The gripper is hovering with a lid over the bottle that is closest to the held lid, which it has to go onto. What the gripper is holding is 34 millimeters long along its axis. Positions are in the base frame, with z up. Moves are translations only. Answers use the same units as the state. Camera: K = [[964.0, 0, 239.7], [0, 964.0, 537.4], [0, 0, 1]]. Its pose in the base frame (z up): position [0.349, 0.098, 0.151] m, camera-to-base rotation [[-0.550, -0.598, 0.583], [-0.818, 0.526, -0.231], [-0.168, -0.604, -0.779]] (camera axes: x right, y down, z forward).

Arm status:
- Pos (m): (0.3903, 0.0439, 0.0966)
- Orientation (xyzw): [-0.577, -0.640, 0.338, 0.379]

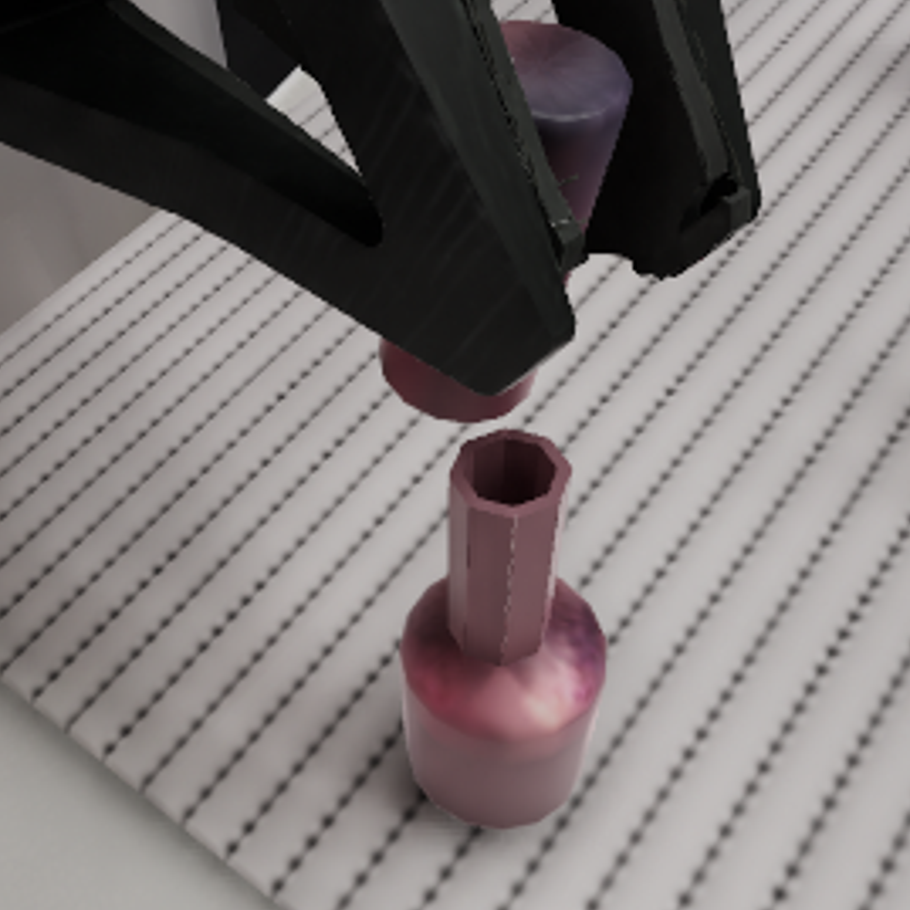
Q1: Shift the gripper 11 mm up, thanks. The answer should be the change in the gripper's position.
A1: (0.0000, 0.0000, 0.0110)
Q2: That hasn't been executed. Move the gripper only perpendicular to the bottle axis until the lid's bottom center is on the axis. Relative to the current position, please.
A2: (-0.0107, 0.0019, 0.0000)
